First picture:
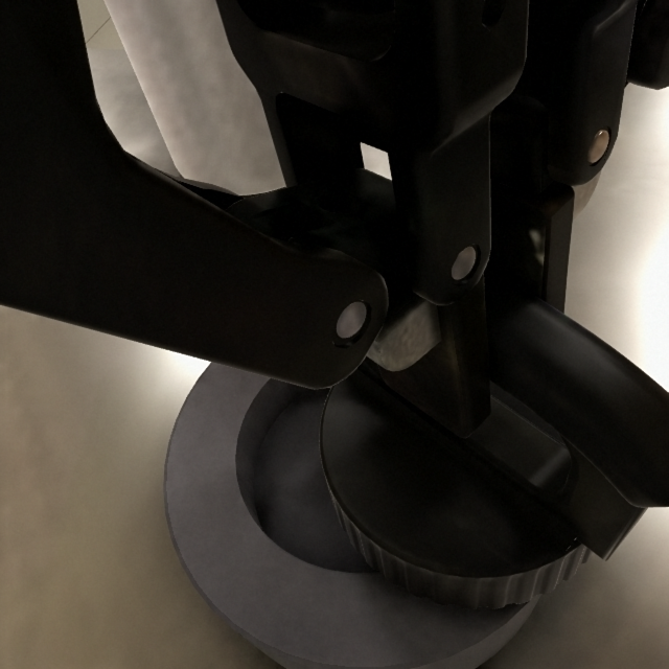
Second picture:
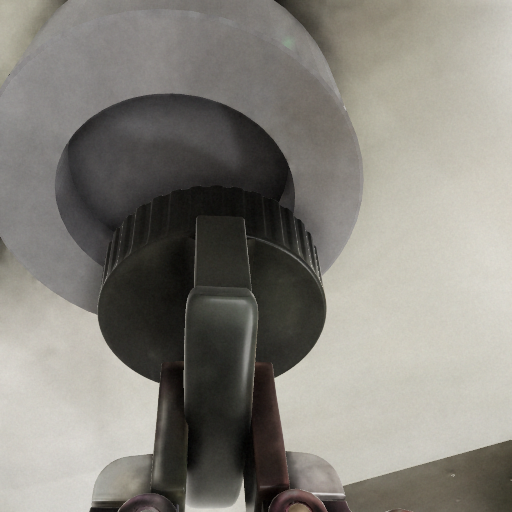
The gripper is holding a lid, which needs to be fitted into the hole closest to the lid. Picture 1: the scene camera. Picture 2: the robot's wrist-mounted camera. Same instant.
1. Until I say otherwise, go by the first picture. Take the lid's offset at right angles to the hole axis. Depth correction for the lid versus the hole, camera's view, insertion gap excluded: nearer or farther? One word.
farther
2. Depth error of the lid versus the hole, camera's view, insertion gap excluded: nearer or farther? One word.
nearer
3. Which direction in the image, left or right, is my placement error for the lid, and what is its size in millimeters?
Right, 26.1 mm
